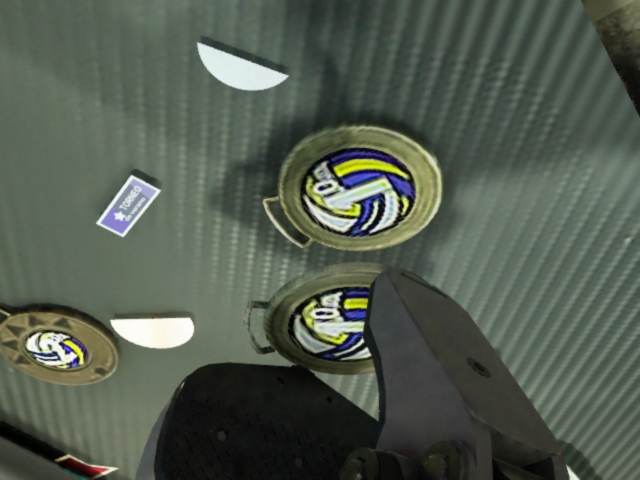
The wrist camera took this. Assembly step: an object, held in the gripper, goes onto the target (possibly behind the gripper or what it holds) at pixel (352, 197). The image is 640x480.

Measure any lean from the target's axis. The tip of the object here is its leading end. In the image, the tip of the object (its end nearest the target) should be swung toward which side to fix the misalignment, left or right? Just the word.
right
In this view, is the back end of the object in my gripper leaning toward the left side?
No
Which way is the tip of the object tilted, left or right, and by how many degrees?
Left, 3.5 degrees
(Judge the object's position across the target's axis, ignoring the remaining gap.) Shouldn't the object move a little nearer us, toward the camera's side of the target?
Yes
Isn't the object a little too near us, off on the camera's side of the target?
No
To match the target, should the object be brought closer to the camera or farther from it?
Closer
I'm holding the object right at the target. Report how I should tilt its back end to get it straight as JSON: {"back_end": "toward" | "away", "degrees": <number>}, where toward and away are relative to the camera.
{"back_end": "toward", "degrees": 3.4}
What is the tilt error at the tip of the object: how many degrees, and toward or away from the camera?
3.4° toward the camera
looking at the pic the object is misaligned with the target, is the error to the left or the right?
to the left
